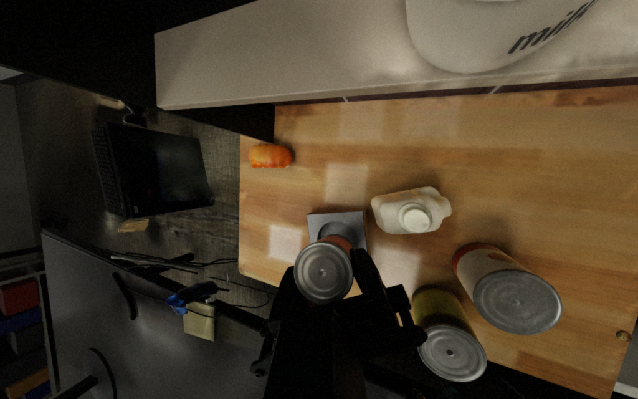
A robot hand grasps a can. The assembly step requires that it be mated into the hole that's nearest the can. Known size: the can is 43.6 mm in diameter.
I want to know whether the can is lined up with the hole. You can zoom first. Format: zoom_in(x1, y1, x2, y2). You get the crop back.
zoom_in(280, 210, 390, 320)
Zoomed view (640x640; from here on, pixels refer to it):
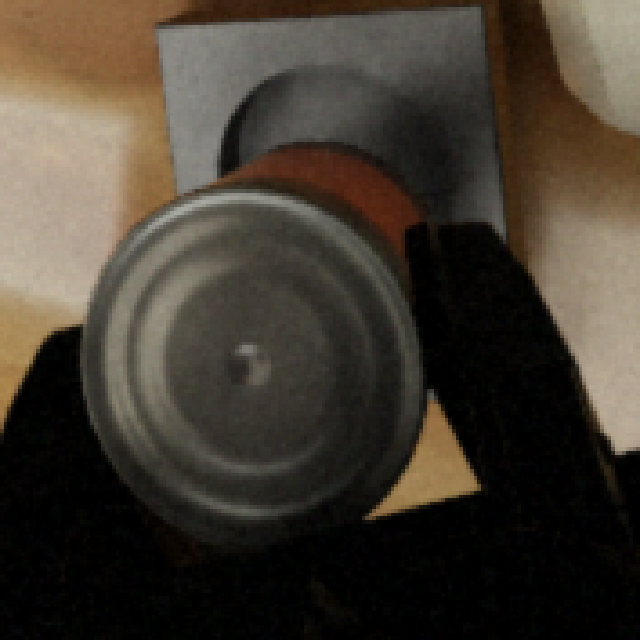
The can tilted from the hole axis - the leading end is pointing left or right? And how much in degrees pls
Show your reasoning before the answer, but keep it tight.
Leading end at (320, 265)
50 mm back along its center line: (264, 342)
If it were straight, that would be at (208, 405)
The difference has a component of 53.0 px right
At about 7.14 px/mm, that's 53.0 / 7.14 = 7.4 mm
Its tail end leans asin(7.4 / 50) = 9° that way, so its leading end points left
Answer: left, 9 degrees
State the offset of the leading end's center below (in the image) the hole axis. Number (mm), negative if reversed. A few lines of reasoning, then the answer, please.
Leading end at (320, 265), hole at (330, 185)
Gap along the axis ≈ 19.9 mm
Pushed straight in, it lands at (351, 227)
Its miss has a component of 38.4 px down in the image
Scale that way ≈ 5.06 px/mm
Offset = 38.4 / 5.06 = 7.6 mm
Answer: 7.6
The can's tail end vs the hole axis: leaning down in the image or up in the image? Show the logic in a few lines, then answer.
Leading end at (320, 265)
50 mm back along its center line: (264, 342)
If it were straight, that would be at (208, 405)
The difference has a component of 68.2 px up in the image
At about 7.21 px/mm, that's 68.2 / 7.21 = 9.5 mm
Its tail end leans asin(9.5 / 50) = 11° that way, so its leading end points down in the image
Answer: up
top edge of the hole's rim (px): (332, 64)
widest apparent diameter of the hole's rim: 252 px
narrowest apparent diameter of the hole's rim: 223 px
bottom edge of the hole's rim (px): (329, 303)
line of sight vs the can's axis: 14 degrees
